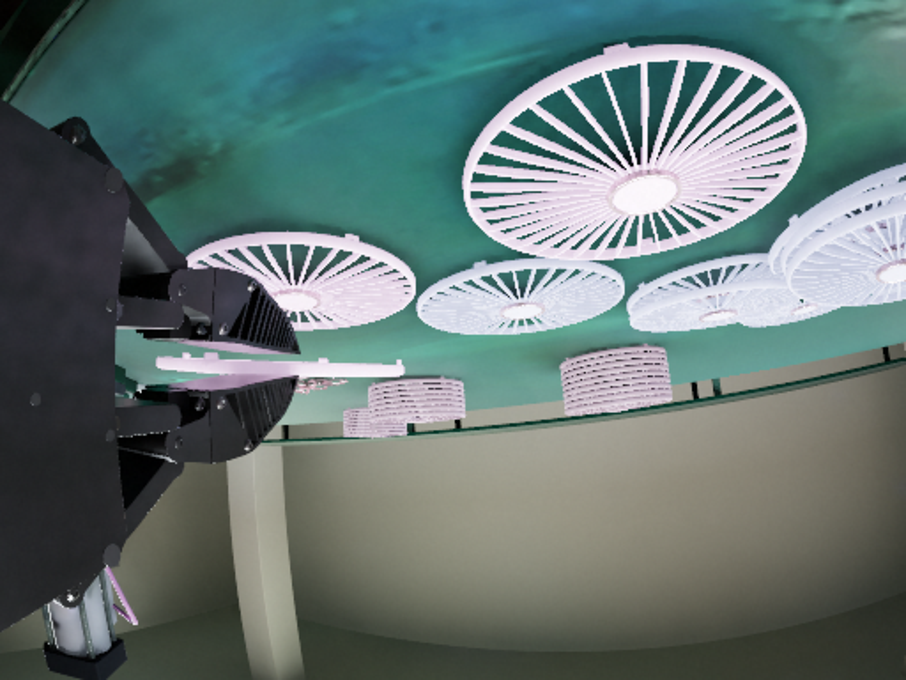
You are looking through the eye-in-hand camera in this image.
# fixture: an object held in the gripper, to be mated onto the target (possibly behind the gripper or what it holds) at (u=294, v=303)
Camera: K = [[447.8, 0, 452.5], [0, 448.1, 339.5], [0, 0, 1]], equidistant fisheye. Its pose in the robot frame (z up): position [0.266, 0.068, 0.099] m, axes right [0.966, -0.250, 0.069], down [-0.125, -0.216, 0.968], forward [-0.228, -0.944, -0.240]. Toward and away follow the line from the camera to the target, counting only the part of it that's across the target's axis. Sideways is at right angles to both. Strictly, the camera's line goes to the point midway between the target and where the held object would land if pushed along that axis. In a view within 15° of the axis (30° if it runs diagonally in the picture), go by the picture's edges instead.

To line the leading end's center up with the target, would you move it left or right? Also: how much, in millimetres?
Right, 7.4 mm

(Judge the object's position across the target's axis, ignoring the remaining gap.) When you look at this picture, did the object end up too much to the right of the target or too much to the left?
left

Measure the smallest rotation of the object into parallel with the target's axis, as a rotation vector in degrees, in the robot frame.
[-9, 8, 0]

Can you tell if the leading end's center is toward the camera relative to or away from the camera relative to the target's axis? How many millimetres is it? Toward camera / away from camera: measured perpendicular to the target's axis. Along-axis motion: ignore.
Can't tell exactly from this view: somewhere between 4.0 mm toward and 10.0 mm away. A closer look or another angle would help.

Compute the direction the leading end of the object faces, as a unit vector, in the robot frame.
[0.13, 0.16, -0.98]

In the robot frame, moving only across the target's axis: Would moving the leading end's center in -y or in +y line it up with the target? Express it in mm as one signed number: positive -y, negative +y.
1.4

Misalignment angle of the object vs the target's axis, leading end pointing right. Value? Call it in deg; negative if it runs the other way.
1

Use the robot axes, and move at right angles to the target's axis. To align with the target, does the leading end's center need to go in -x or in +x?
+x

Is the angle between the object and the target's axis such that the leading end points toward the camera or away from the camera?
Toward

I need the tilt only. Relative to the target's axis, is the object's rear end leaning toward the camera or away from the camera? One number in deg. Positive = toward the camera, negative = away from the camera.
-12

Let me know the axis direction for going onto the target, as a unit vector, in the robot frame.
[0.00, 0.00, -1.00]
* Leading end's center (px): x=280, y=356
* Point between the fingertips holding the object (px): x=271, y=363
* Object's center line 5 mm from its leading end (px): x=280, y=365
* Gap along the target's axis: 30.6 mm
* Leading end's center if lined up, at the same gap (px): x=293, y=355
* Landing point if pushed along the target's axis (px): x=282, y=305
